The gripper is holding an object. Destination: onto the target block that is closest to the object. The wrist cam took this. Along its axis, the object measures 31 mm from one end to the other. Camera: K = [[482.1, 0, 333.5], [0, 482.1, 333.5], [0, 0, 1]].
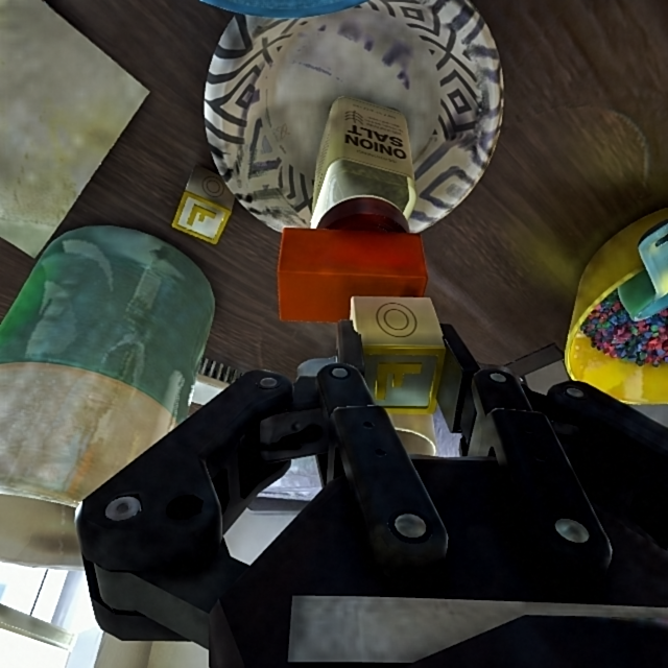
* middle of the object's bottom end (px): (387, 328)
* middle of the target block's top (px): (350, 301)
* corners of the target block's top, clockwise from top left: (276, 271), (429, 278), (416, 327), (279, 321)
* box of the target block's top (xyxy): [276, 271, 429, 327]
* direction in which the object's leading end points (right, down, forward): [-0.02, -0.59, 0.80]
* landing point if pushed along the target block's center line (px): (384, 296)
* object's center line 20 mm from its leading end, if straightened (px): (391, 370)
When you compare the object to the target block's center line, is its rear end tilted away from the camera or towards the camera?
towards
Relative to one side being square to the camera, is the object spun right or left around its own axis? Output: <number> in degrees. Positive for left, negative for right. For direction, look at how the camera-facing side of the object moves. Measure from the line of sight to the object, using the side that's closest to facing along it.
-14.0
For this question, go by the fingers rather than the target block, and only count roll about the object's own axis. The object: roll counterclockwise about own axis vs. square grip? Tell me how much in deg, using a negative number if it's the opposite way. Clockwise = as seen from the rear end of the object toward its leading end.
1.5
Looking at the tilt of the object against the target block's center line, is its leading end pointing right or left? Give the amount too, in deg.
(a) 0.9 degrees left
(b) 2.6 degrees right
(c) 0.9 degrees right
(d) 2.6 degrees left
d
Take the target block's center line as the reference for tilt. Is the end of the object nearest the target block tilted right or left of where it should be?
left
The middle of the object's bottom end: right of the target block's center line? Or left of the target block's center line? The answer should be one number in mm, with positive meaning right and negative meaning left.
14.0
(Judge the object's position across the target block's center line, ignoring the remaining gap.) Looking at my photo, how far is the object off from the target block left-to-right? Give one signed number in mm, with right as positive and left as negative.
+14.0 mm
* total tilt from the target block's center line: 12.5 degrees
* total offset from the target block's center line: 14.1 mm
